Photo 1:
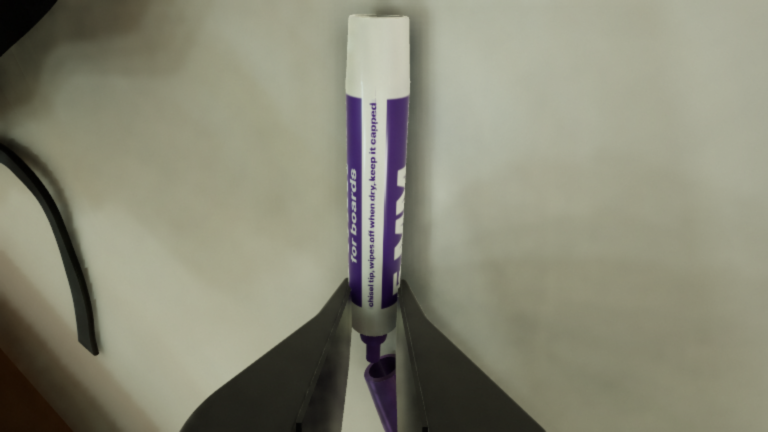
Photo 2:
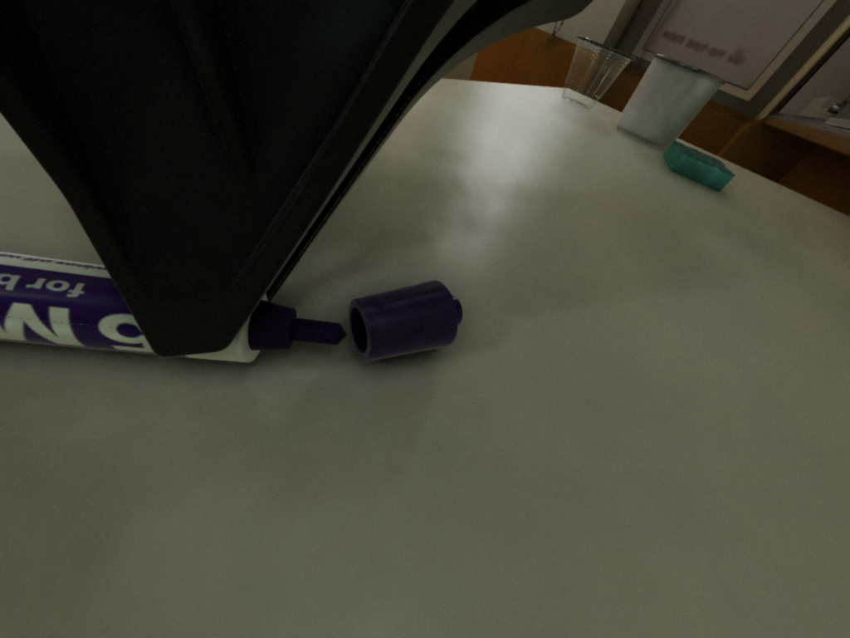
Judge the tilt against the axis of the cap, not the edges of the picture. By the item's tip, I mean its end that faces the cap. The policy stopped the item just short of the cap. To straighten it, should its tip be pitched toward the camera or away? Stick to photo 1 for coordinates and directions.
Its tip should be pitched toward the camera.
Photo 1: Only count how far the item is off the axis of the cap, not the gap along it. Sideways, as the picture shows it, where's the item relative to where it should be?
Too far left
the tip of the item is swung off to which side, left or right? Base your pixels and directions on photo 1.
left
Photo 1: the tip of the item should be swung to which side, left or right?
right
